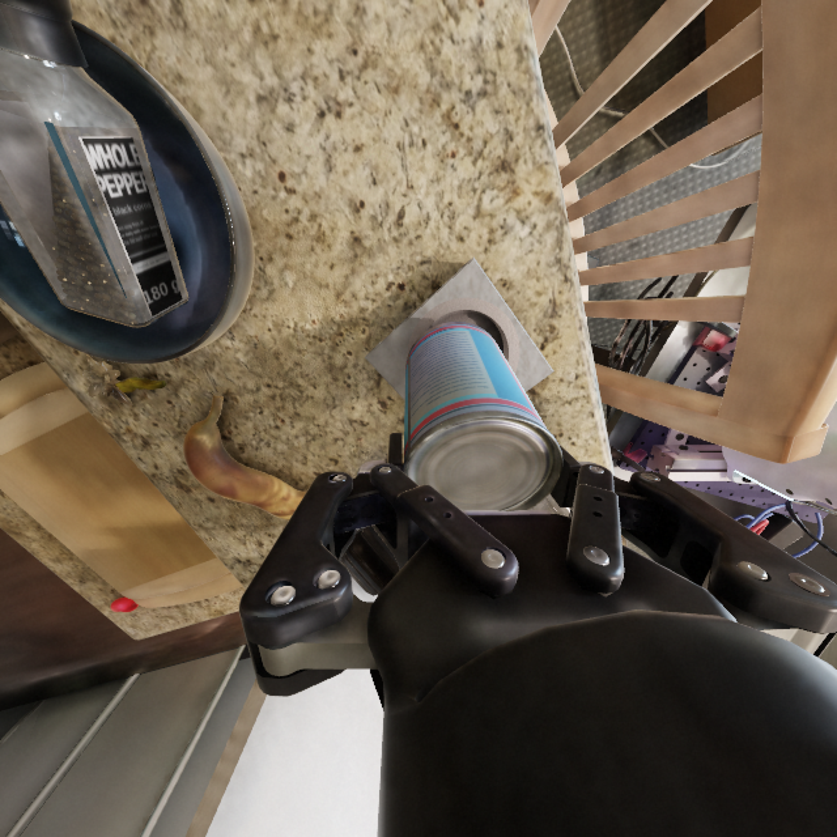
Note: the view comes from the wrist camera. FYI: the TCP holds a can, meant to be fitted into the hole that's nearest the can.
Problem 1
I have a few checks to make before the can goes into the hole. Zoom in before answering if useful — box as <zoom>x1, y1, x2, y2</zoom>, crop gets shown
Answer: <zoom>330, 250, 580, 500</zoom>
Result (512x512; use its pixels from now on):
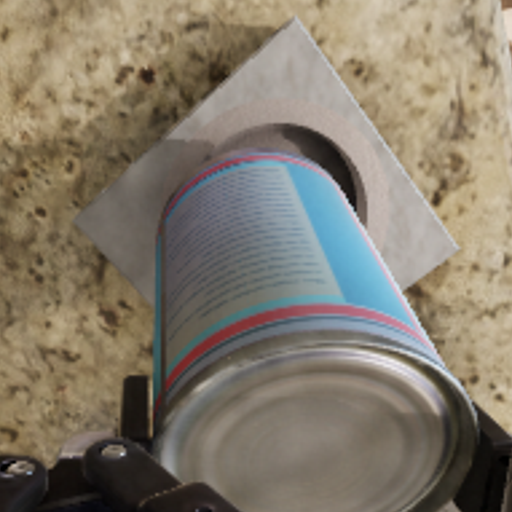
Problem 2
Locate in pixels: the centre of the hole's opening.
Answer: (273, 221)
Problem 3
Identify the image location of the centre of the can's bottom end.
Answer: (252, 240)
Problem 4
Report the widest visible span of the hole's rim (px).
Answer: 191 px
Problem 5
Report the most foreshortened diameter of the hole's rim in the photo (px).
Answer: 181 px
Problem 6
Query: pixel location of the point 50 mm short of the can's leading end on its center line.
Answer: (271, 315)
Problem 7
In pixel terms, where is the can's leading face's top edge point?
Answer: (260, 145)
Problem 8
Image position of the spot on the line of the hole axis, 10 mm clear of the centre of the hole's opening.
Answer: (276, 226)
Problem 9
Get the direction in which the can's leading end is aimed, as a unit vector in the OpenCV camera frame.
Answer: [-0.03, -0.60, 0.80]
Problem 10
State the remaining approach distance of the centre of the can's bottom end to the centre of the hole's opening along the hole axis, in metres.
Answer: Unclear when looking along the axis: roughly 0.014 to 0.040 m. A look from the side would help.
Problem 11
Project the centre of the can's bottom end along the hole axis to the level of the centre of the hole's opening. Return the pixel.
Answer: (248, 231)
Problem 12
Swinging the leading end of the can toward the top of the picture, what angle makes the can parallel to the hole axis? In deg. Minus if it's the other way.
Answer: -15
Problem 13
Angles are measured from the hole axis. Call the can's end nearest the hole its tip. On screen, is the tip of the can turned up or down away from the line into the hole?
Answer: up
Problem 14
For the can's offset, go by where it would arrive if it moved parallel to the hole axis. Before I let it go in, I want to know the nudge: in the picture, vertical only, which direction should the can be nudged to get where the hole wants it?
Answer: Up
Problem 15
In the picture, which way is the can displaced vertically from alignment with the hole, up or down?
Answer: Down
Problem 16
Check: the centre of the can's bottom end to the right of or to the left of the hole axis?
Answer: left
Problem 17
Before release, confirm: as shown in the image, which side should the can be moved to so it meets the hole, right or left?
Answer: Right
